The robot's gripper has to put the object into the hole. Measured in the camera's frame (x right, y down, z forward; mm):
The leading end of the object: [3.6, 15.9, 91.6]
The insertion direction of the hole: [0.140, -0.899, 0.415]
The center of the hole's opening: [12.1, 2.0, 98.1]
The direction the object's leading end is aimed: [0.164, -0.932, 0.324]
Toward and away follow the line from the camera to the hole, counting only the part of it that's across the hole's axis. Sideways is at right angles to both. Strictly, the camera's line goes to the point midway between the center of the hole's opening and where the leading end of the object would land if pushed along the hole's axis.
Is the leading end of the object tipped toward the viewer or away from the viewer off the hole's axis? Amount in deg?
toward, 6 degrees
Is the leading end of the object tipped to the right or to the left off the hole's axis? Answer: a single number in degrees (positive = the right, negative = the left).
+2
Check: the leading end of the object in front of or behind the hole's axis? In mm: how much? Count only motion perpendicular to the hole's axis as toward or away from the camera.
in front, 0.2 mm
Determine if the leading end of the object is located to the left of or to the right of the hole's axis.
left
